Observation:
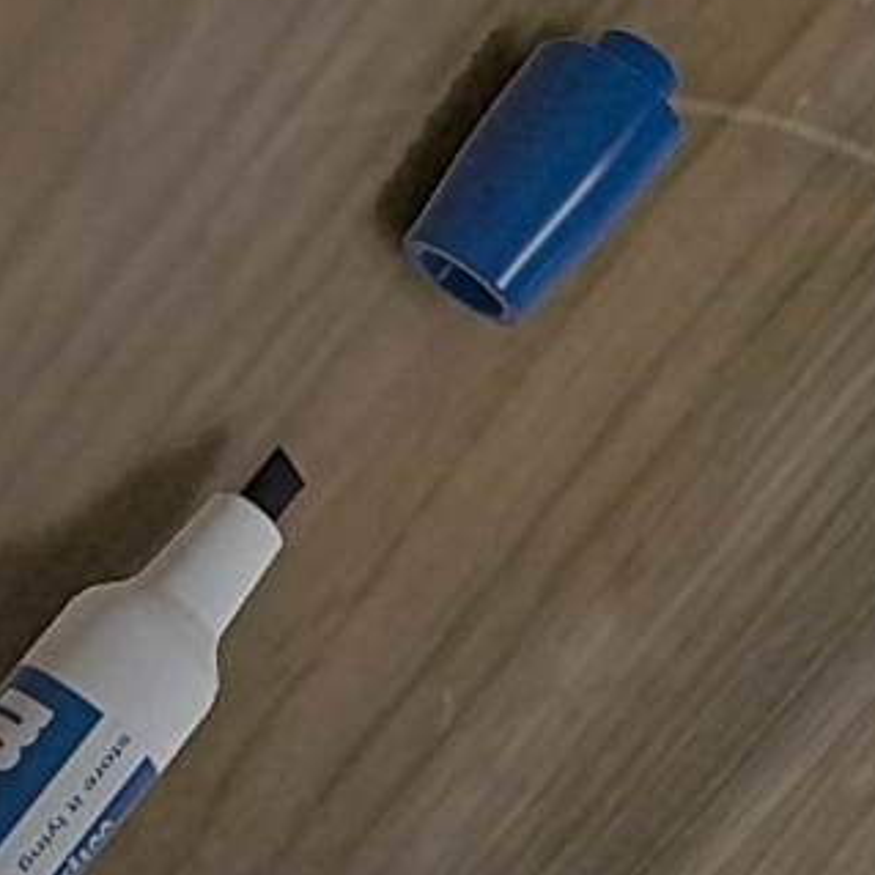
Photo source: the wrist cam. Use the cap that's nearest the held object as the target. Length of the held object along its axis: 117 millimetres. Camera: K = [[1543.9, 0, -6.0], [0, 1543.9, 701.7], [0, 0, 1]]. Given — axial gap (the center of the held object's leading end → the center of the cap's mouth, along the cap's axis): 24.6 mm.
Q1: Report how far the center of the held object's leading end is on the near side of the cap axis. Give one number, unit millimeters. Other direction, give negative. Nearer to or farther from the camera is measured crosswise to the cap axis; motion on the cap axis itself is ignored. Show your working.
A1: Leading end at x=291, y=452, cap at x=460, y=284
Gap along the axis ≈ 24.6 mm
Pushed straight in, it lands at x=442, y=260
Its miss has a component of 8.2 px to the near side
Scale that way ≈ 2.48 px/mm
Offset = 8.2 / 2.48 = 3.3 mm
Answer: 3.3
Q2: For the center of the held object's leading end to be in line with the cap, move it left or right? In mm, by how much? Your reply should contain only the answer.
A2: 3.0 mm right
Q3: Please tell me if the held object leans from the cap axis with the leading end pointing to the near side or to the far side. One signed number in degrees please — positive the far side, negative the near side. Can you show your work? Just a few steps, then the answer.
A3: If it were straight, the held object would be seen about 84° from end-on
It's seen about 68° from end-on
Its tail end leans 84 - 68 = 16° to the near side, so its leading end points to the far side
Answer: 16
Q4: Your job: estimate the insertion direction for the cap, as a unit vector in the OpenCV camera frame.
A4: [0.61, -0.78, -0.14]
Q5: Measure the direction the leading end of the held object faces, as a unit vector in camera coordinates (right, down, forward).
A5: [0.62, -0.77, 0.15]
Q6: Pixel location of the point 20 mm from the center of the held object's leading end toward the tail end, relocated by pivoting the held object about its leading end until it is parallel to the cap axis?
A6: x=173, y=601
